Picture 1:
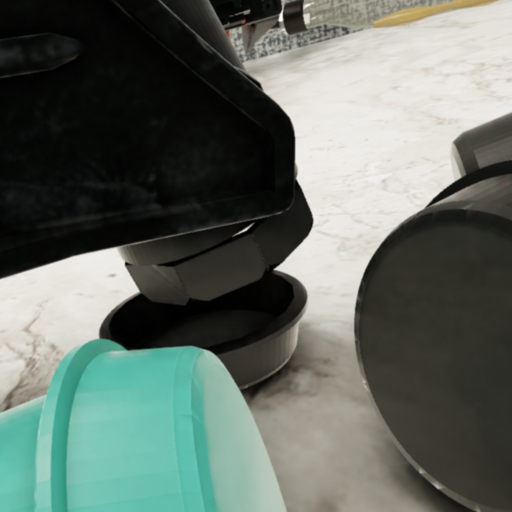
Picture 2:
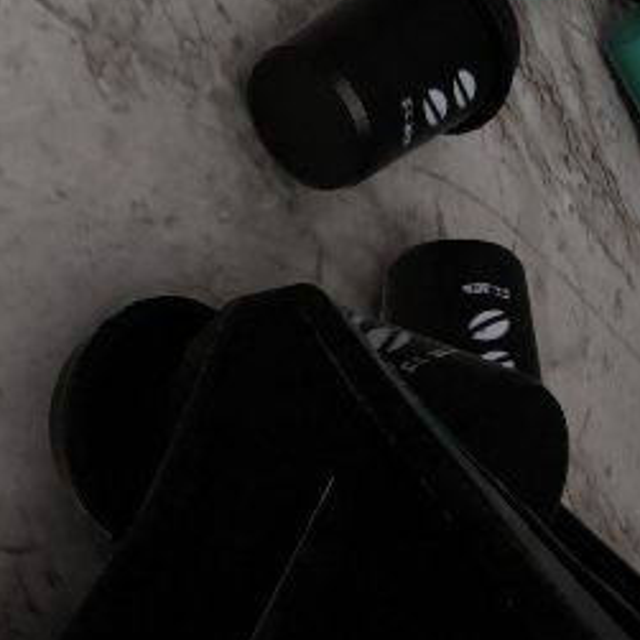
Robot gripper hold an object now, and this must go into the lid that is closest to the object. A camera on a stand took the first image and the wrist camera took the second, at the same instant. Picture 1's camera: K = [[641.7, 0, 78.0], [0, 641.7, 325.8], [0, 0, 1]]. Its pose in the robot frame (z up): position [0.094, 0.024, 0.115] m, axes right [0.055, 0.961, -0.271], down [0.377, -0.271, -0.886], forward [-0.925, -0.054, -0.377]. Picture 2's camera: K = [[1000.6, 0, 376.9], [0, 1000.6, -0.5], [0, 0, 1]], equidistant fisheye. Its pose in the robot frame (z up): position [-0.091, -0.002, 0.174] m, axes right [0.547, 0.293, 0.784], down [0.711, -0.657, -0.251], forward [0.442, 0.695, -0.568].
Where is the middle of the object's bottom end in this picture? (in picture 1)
(224, 249)
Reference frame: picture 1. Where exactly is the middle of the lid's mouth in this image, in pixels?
(198, 306)
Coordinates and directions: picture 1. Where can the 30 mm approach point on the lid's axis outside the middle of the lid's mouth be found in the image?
(160, 136)
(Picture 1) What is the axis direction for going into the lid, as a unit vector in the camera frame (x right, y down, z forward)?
[0.27, 0.89, 0.38]
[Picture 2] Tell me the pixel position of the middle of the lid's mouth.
(181, 428)
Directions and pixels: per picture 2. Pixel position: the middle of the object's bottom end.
(258, 400)
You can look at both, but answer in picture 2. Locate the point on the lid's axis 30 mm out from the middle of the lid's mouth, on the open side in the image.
(354, 436)
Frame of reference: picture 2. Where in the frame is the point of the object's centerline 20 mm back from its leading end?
(367, 442)
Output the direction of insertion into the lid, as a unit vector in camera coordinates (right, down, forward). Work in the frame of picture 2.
[-0.78, 0.25, 0.57]
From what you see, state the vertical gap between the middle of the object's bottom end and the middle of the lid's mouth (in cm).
0.97
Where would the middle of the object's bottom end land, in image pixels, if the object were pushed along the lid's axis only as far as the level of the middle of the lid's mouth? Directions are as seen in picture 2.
(208, 399)
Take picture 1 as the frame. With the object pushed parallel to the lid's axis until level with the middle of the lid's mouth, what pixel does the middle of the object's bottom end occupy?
(234, 301)
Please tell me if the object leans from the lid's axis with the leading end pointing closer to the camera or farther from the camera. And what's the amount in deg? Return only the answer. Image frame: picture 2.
3.7 deg farther
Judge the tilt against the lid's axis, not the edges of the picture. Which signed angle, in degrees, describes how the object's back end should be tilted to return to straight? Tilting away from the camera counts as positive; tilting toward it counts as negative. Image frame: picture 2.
+3.7°
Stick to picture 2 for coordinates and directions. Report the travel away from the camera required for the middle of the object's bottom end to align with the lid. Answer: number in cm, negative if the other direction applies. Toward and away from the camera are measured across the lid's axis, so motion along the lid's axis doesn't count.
-0.48
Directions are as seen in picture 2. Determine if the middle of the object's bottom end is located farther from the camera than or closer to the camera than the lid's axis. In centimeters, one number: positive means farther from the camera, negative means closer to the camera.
0.48
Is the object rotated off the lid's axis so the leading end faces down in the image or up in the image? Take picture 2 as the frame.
Up
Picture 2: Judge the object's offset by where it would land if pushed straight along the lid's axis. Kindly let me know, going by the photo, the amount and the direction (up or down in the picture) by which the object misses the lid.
Up, 4.3 mm
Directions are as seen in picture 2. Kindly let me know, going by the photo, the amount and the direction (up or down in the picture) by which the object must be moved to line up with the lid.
Down, 4.3 mm
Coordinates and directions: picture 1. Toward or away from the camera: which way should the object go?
Away from the camera
